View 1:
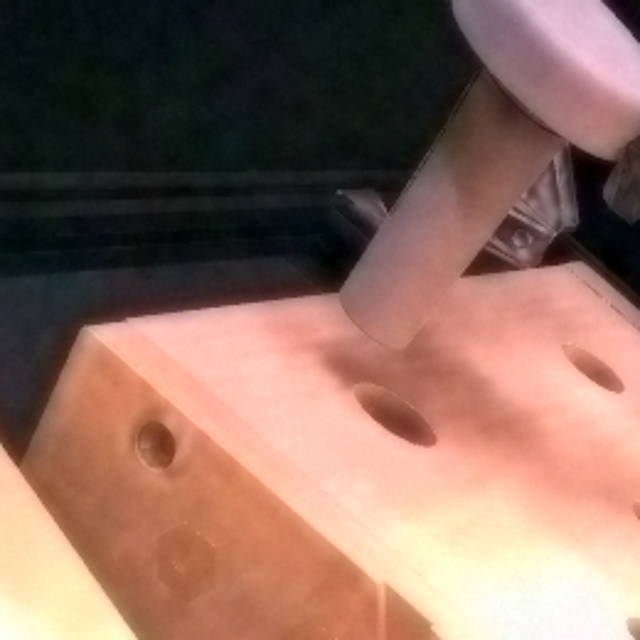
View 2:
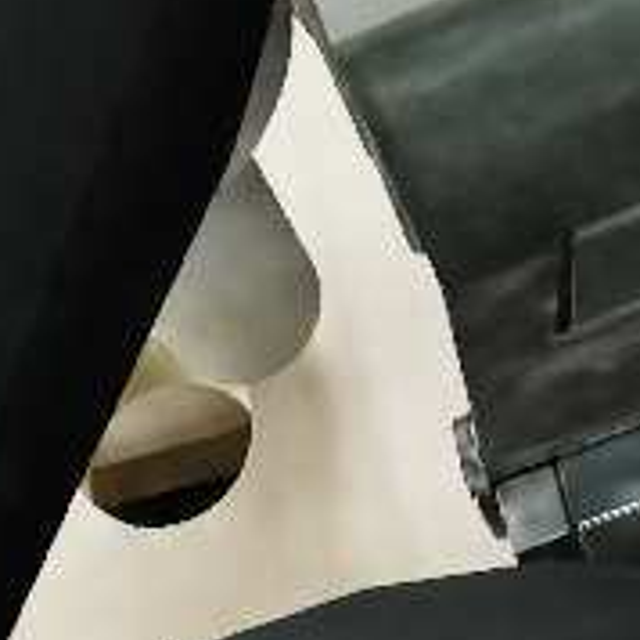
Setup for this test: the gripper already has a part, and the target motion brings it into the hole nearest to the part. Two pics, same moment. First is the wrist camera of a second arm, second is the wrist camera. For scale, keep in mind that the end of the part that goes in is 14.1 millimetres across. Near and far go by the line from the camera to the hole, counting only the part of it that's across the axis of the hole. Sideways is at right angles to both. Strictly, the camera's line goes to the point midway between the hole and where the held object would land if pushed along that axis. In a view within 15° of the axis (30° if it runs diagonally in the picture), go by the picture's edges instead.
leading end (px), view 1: (372, 319)
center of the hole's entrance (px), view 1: (395, 414)
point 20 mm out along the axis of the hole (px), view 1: (456, 310)
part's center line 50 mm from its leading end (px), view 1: (558, 53)
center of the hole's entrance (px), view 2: (157, 428)
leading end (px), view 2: (242, 305)
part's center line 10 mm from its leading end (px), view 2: (208, 256)
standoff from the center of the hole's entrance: 11.0 mm
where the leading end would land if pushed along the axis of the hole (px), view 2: (262, 354)
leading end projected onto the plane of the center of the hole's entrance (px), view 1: (340, 377)
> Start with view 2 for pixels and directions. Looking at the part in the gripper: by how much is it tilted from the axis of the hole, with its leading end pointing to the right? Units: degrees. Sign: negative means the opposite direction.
5.9
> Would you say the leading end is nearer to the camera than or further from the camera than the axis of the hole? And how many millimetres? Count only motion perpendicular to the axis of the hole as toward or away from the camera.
further, 1.6 mm
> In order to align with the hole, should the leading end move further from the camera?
no
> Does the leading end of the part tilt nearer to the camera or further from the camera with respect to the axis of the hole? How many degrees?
nearer, 3.8°
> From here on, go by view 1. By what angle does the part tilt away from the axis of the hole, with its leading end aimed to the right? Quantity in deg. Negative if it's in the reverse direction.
-5.4
